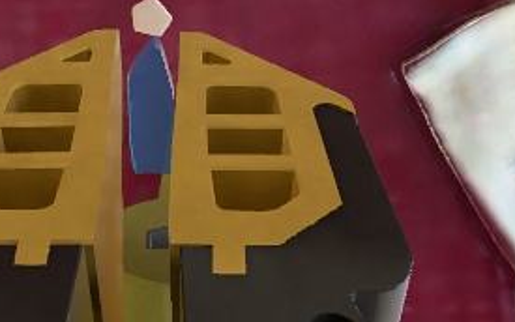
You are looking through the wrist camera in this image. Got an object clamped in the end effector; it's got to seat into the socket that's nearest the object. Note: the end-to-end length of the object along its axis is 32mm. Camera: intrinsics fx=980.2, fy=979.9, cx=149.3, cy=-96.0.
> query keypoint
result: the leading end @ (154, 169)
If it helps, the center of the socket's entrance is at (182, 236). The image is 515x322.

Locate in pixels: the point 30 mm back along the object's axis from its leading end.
(150, 49)
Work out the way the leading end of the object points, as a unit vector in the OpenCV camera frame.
[0.03, 0.83, 0.55]
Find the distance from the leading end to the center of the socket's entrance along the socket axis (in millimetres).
17.2 mm
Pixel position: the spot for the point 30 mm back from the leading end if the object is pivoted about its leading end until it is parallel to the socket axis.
(151, 16)
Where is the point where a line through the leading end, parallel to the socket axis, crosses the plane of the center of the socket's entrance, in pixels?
(156, 252)
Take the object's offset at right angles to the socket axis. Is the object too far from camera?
No
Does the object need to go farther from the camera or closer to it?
Farther from the camera, by 5.7 mm.
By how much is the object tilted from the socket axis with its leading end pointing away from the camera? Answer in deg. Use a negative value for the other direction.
23
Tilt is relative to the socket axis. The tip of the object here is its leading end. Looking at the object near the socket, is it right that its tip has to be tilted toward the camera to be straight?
Yes
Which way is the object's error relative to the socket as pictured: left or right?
Left
